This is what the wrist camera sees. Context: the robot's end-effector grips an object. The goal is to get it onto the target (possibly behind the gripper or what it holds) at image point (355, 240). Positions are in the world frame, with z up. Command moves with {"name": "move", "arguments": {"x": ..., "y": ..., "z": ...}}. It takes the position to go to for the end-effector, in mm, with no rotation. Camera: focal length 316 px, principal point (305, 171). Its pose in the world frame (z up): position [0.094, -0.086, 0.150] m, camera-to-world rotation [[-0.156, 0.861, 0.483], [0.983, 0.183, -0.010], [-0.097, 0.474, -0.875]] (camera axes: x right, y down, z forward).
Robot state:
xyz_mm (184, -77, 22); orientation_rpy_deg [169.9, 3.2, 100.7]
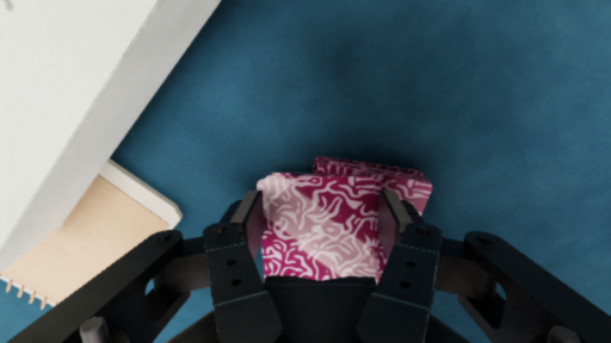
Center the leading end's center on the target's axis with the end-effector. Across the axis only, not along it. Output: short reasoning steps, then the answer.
Now at (184, -77, 22)
Move by (-3, 17, 0)
x: 184 - 3 = 181
y: -77 + 17 = -60
z: 22 + 0 = 22
Answer: {"name": "move", "arguments": {"x": 181, "y": -60, "z": 22}}
